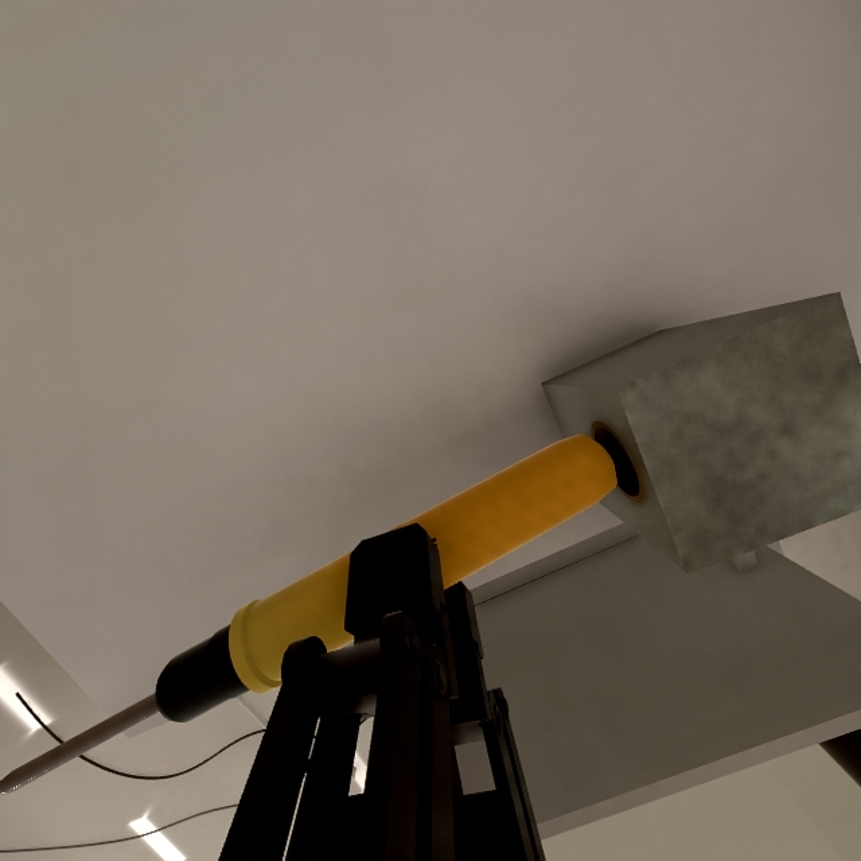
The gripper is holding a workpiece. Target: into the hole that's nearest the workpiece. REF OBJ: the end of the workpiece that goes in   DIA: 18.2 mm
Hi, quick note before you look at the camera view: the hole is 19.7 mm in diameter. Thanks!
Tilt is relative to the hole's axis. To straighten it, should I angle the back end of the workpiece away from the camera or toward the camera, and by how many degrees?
Away from the camera, 6.4 degrees

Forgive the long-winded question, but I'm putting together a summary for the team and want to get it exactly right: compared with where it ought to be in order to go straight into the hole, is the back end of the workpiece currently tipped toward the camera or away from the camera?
Toward

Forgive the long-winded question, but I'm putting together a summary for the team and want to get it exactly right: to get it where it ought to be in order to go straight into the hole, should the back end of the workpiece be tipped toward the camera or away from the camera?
Away

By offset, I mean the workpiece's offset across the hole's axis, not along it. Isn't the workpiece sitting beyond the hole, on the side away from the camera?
No

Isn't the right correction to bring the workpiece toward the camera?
No

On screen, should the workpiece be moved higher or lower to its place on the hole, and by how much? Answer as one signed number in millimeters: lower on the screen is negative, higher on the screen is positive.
-2.2 mm

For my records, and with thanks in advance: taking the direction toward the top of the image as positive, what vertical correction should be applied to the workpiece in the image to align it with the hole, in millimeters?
-2.2 mm

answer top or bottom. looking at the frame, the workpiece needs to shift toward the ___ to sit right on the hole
bottom

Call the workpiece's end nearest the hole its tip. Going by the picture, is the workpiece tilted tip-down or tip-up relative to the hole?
tip-up
